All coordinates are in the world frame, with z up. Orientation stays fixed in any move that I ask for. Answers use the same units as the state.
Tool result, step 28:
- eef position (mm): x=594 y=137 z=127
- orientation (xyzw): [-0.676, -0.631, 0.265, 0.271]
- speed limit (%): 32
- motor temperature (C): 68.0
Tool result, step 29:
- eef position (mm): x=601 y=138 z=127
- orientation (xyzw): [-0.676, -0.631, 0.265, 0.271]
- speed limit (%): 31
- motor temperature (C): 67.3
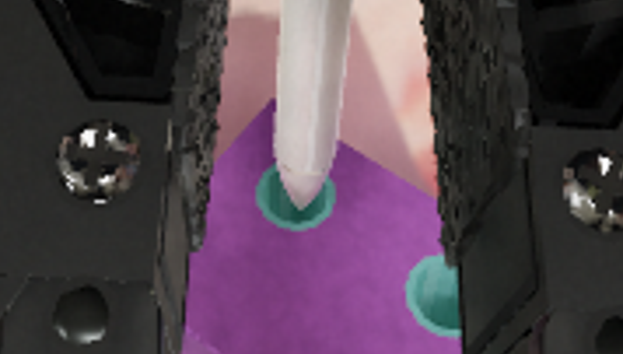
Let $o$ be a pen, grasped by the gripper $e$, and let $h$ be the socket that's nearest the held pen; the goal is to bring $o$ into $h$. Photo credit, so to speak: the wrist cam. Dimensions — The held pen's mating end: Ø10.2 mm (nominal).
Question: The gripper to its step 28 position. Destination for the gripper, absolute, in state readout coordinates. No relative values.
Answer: x=594 y=137 z=127

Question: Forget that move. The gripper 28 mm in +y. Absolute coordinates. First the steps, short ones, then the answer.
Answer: Now at x=601 y=138 z=127
Move by x=0 y=28 z=0
x: 601 + 0 = 601
y: 138 + 28 = 166
z: 127 + 0 = 127
=> x=601 y=166 z=127
